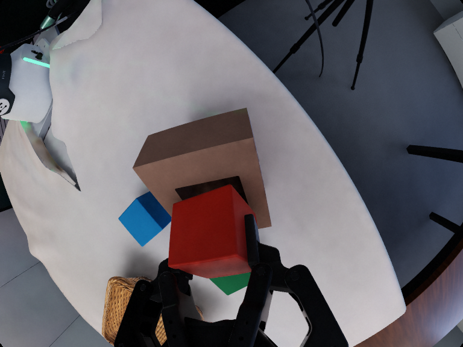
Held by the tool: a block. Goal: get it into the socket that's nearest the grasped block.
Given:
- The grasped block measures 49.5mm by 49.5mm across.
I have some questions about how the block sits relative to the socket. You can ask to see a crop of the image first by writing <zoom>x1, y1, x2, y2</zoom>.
<zoom>110, 150, 280, 320</zoom>
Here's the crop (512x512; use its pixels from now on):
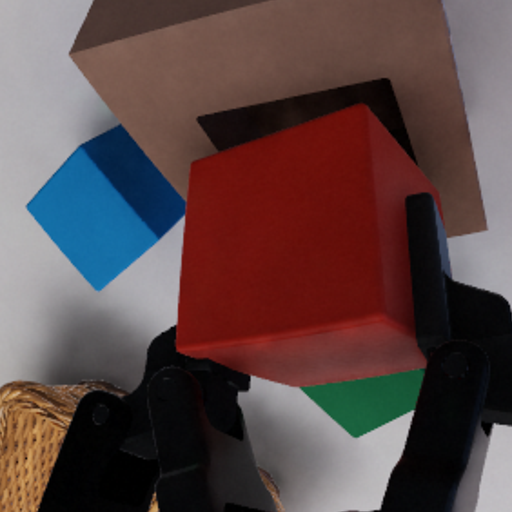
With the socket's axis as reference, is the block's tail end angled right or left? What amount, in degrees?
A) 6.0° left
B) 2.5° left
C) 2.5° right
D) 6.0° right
C
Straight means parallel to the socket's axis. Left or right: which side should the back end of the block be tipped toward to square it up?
Left
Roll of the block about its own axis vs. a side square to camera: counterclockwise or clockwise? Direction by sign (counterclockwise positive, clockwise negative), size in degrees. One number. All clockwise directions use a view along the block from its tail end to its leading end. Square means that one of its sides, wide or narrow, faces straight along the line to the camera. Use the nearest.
28.3
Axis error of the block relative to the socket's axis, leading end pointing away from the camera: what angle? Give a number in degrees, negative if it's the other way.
-5.1
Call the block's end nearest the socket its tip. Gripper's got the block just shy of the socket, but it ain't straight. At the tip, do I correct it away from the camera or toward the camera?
Away
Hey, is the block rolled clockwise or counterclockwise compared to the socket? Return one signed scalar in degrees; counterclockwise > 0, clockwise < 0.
11.5
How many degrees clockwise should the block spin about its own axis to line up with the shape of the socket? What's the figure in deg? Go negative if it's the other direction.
11.5
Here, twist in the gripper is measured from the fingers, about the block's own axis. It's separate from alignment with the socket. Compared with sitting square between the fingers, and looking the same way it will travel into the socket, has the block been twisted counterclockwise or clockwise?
counterclockwise
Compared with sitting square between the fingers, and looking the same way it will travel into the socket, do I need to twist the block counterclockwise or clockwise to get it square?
clockwise
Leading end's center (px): [320, 177]
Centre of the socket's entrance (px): [319, 159]
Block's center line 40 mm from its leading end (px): [326, 323]
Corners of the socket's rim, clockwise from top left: [194, 117], [389, 76], [427, 193], [267, 219]
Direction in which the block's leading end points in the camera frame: [-0.07, -0.76, 0.65]
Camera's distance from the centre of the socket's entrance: 16.2 cm
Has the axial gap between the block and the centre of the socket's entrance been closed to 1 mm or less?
No
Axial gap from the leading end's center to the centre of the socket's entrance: 6.1 mm
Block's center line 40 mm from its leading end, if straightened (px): [319, 318]
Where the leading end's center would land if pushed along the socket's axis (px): [321, 159]
